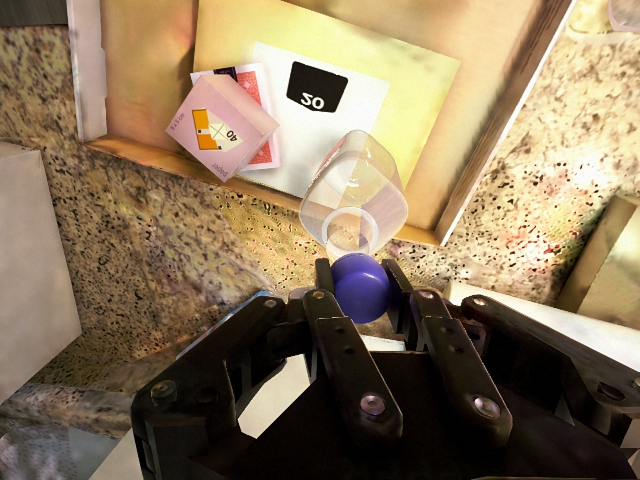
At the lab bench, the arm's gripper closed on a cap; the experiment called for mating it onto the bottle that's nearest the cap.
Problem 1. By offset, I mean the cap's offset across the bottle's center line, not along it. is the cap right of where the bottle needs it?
yes
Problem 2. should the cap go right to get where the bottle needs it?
no
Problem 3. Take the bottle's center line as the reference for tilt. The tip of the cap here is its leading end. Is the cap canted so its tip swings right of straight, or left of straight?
Left
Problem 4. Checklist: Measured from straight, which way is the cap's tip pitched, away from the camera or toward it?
The tip is pitched 5° away from the camera.
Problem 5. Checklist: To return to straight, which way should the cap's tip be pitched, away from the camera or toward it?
The tip should be pitched 5° toward the camera.
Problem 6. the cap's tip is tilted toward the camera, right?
no
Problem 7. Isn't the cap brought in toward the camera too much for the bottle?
No
